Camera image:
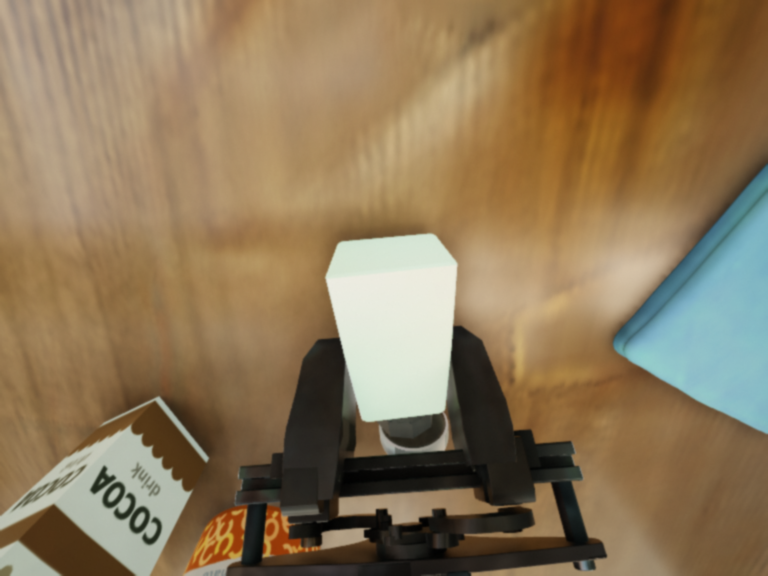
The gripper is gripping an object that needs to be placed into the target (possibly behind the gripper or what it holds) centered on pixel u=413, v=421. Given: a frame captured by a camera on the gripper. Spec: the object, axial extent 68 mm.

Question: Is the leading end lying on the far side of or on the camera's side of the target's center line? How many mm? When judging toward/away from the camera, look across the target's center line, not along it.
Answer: 0 mm

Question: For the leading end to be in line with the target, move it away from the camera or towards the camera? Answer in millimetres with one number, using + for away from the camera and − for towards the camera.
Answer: 0

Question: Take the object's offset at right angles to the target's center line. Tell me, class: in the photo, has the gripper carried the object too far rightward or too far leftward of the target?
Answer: It has carried it too far leftward.

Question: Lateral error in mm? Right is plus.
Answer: -3 mm

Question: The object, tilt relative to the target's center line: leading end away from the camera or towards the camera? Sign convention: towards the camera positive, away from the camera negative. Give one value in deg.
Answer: -0.5

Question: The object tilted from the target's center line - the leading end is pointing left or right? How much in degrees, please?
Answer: 0.0 deg

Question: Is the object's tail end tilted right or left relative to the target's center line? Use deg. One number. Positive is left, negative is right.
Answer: 0.0

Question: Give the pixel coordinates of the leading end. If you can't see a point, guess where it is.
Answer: (405,416)

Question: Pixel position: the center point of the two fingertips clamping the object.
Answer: (396,339)

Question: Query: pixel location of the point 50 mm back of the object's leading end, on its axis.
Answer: (396,302)

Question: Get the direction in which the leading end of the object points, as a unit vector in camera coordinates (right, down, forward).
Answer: [0.09, 0.91, 0.40]

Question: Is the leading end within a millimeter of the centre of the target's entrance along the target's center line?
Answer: no

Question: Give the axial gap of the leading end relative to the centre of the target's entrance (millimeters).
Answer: 3 mm

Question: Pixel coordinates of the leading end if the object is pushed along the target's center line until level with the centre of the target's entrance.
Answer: (405,422)
